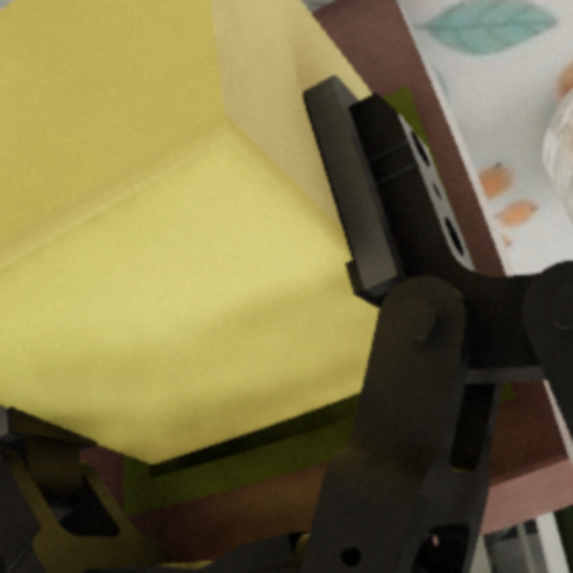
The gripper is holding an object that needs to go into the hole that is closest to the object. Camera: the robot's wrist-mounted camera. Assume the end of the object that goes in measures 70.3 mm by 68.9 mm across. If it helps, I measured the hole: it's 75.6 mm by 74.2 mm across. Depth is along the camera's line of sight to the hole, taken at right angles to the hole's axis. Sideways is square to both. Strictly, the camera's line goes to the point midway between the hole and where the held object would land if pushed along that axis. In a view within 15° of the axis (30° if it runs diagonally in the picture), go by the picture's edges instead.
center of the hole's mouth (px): (274, 291)
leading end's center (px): (267, 275)
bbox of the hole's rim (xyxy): [145, 117, 466, 479]
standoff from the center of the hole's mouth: 10.7 mm
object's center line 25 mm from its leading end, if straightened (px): (206, 216)
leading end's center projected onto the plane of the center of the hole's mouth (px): (290, 297)
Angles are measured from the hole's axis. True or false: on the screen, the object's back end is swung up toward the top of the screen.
False
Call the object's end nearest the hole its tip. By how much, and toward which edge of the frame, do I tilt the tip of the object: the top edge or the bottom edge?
4° toward the bottom edge
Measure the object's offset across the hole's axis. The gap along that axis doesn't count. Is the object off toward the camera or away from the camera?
toward the camera
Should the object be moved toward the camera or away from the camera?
away from the camera
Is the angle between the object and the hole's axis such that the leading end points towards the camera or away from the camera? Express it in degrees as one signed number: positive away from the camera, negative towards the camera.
0
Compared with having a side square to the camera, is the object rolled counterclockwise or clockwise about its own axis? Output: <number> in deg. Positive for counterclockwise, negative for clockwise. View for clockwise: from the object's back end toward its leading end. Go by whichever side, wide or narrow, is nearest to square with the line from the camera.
-36
